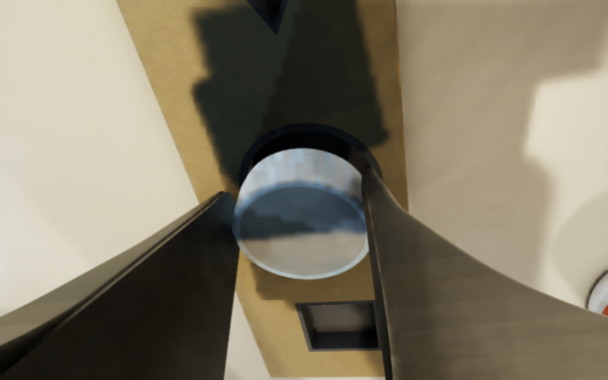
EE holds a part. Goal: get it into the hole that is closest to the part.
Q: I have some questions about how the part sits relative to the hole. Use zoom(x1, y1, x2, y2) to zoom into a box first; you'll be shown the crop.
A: zoom(150, 70, 380, 300)
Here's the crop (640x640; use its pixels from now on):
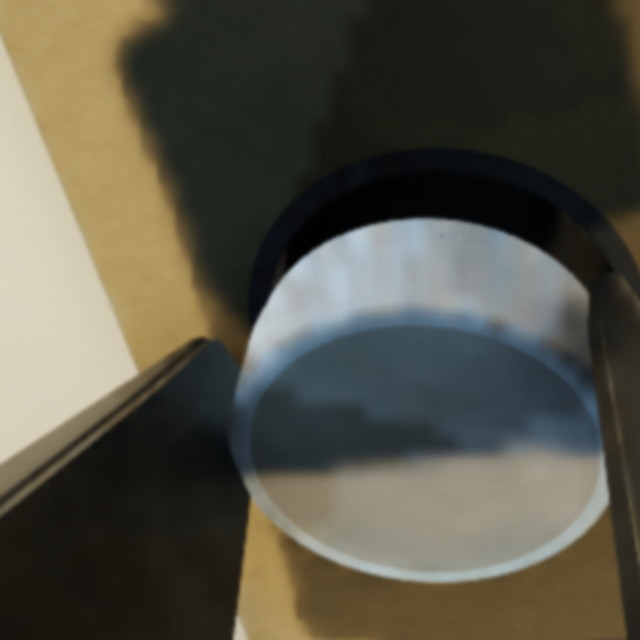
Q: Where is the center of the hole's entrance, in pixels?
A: (445, 328)
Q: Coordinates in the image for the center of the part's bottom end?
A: (433, 364)
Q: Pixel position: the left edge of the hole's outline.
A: (270, 300)
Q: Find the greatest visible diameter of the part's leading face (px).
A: 352 px
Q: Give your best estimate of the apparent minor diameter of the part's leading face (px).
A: 264 px
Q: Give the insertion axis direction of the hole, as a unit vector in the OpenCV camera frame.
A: [0.10, -0.58, 0.80]
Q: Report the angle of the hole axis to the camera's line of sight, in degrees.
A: 36°
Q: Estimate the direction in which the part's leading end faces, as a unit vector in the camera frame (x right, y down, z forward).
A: [0.07, -0.64, 0.76]
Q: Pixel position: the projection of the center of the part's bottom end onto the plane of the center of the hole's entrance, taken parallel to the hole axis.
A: (442, 309)
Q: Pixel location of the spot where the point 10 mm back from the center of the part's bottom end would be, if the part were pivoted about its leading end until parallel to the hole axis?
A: (423, 424)
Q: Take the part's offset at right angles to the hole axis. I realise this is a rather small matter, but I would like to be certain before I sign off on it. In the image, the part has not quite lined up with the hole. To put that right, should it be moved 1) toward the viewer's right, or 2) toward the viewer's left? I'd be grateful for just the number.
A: 1
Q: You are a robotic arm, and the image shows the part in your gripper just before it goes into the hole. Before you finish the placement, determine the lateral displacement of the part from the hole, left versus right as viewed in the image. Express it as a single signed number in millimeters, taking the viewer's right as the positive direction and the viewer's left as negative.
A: -0.7 mm
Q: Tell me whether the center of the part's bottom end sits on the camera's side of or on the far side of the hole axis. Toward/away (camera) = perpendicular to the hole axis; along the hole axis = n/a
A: camera's side
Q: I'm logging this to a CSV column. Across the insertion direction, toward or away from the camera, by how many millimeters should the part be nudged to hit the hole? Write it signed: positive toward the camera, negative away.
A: -2.6
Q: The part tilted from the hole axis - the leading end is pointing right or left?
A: left
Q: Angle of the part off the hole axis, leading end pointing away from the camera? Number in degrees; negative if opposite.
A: -4
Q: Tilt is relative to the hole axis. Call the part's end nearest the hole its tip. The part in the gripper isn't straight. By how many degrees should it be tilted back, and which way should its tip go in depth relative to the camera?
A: 4°, tip away from the camera
